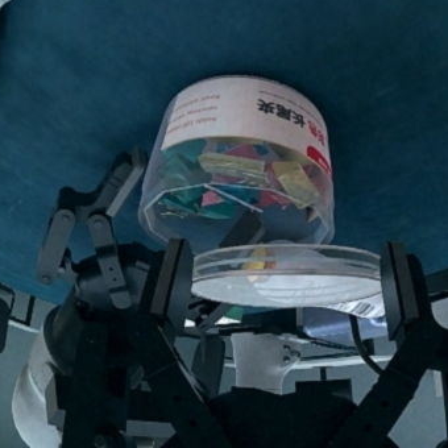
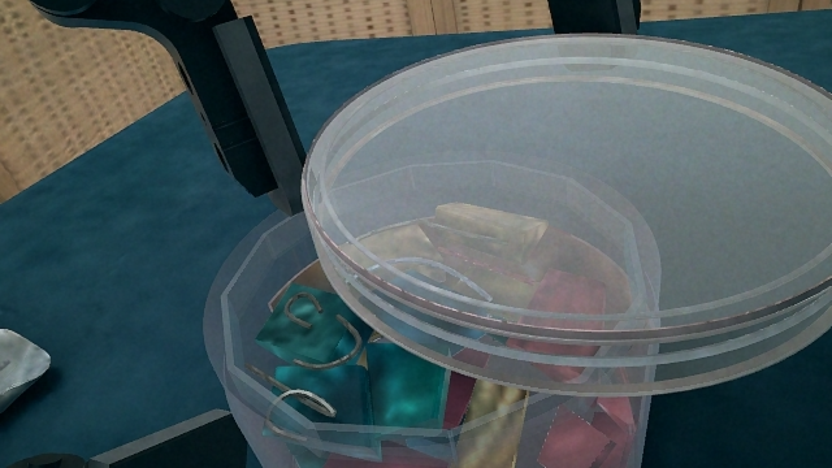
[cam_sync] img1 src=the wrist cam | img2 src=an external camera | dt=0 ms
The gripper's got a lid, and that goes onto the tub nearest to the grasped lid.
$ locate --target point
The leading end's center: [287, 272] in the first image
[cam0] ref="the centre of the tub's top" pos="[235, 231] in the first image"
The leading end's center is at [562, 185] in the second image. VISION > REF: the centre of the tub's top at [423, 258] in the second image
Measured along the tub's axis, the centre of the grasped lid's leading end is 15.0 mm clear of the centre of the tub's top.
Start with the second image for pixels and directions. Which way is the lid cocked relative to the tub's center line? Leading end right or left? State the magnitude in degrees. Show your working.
Leading end at [562, 185]
10 mm back along its center line: [565, 141]
If it were straight, that would be at [561, 140]
The difference has a component of 2.7 px right
At about 5.46 px/mm, that's 2.7 / 5.46 = 0.5 mm
Its tail end leans asin(0.5 / 10) = 3° that way, so its leading end points left
So: 3° left
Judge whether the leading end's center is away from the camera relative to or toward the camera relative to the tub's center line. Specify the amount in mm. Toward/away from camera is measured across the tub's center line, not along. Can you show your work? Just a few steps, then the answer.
The second image: leading end at [562, 185], tub at [423, 258]
The first image: leading end at [287, 272], tub at [235, 231]
Let g be the gap along the axis, d the offset away from the second image's camera, and s the offset to the right in the second image
s ≈ 30.3 mm
In the second image it looks 8.9 mm out along the axis: 0.8 g + 0.59 d - 0.09 s = 8.9
In the first image it looks 18.9 mm out along the axis: 0.92 g - 0.37 d + 0.16 s = 18.9
Solving: g = 15.0 mm, d = -0.6 mm
So: 0.6 mm toward
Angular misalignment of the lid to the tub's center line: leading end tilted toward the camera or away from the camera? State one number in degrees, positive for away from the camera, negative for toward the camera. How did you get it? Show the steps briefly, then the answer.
Leading end at [562, 185]
10 mm back along its center line: [565, 141]
If it were straight, that would be at [561, 140]
The difference has a component of 1.7 px toward the camera
At about 2.5 px/mm, that's 1.7 / 2.5 = 0.7 mm
Its tail end leans asin(0.7 / 10) = 4° that way, so its leading end points away from the camera
So: +4
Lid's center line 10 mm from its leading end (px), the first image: [287, 290]
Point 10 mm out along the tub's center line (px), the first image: [234, 250]
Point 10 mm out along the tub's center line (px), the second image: [416, 221]
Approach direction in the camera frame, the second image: [0.16, 0.81, 0.56]
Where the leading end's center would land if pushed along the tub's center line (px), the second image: [563, 246]
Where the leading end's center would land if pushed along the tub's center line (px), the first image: [287, 245]
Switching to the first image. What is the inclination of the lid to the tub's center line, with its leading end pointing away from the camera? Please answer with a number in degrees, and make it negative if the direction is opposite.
-5
